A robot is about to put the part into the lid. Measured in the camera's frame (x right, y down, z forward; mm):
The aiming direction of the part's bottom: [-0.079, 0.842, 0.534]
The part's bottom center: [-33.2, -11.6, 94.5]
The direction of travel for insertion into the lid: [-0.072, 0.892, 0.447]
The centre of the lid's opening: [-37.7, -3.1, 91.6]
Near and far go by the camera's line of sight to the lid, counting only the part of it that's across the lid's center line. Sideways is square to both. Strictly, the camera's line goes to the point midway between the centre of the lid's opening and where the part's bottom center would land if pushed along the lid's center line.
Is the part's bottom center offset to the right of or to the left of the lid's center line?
right
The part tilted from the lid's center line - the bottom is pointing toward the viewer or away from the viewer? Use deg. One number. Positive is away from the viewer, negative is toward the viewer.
+6
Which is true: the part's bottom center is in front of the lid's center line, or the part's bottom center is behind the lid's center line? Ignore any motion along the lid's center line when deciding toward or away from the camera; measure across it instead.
behind
